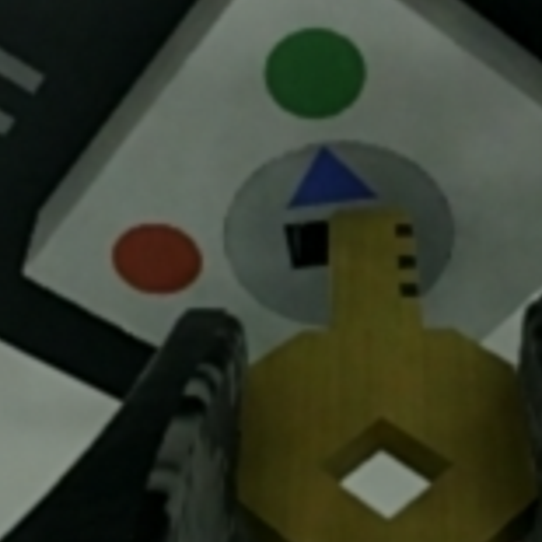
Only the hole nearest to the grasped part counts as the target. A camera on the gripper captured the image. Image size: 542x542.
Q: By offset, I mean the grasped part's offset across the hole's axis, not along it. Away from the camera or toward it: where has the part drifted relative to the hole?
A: Toward it

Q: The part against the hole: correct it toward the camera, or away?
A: away

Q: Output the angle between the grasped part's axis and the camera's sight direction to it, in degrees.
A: 36

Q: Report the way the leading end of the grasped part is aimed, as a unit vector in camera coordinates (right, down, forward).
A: [0.01, -0.68, 0.74]

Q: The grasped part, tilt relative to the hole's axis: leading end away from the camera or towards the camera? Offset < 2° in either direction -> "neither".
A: neither

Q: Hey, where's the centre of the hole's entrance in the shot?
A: (338, 241)

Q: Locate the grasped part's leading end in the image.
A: (369, 213)

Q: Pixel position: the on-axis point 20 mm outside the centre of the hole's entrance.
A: (342, 342)

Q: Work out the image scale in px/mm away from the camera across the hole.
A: 6.2

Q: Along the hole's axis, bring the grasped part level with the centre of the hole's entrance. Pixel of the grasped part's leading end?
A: (367, 188)

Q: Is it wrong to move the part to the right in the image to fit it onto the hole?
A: Yes

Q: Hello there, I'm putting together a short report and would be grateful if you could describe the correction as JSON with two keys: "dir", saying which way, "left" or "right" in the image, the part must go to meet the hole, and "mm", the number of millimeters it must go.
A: {"dir": "left", "mm": 4.0}

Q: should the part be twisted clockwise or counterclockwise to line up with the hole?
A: counterclockwise

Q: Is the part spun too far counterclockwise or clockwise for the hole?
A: Clockwise

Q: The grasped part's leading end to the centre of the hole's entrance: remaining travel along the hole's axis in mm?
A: 5.4 mm

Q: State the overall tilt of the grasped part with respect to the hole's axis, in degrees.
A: 1
